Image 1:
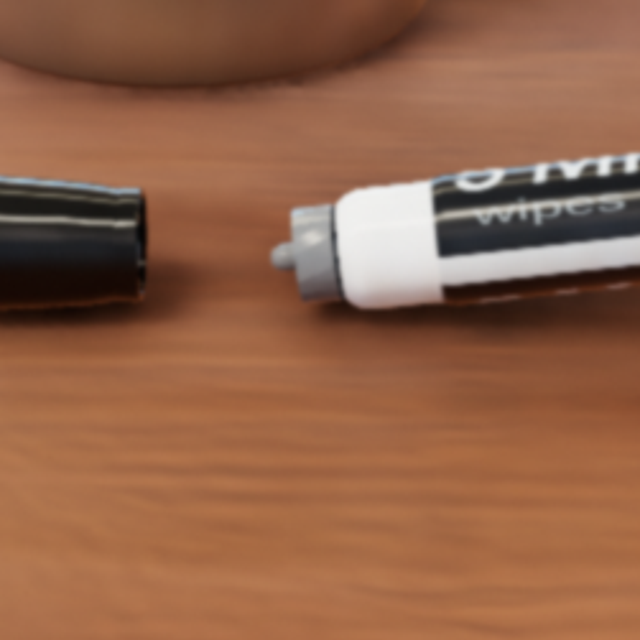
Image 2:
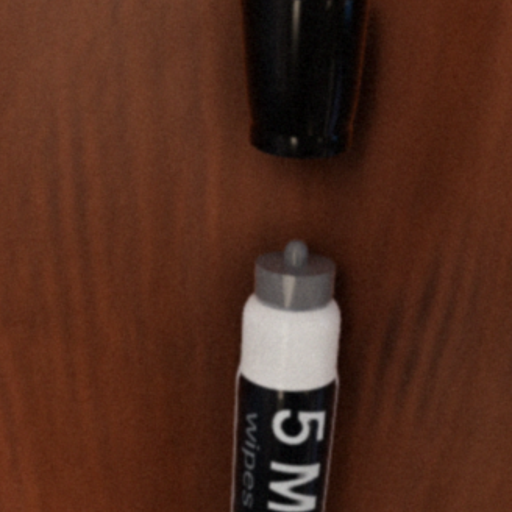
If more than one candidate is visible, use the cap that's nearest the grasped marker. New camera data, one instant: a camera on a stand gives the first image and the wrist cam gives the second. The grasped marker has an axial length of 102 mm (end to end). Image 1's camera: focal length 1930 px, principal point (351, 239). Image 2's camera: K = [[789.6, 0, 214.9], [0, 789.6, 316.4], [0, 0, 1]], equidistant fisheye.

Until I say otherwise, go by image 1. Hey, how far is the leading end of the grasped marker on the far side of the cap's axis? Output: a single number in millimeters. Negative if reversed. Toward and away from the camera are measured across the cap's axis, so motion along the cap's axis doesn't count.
1.3
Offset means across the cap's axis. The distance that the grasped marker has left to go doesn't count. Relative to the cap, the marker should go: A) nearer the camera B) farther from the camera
A
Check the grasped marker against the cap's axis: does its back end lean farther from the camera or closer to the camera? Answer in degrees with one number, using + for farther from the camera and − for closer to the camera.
-5.8
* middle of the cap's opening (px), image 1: (142, 244)
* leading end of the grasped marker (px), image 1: (270, 259)
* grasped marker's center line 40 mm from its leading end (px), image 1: (564, 227)
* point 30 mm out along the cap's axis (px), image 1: (364, 248)
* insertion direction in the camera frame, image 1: [-1.00, -0.02, -0.02]
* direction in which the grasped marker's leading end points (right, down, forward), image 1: [-0.99, 0.11, 0.08]
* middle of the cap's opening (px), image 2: (300, 142)
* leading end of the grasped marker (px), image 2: (297, 240)
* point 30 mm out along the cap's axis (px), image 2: (292, 314)
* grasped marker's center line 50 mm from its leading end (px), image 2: (278, 497)
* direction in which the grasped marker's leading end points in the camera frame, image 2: [0.02, -0.92, -0.38]
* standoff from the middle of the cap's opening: 17.3 mm
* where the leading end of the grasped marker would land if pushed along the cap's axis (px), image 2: (301, 137)
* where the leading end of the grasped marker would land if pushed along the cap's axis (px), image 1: (143, 257)
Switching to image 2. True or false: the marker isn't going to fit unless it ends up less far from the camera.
True
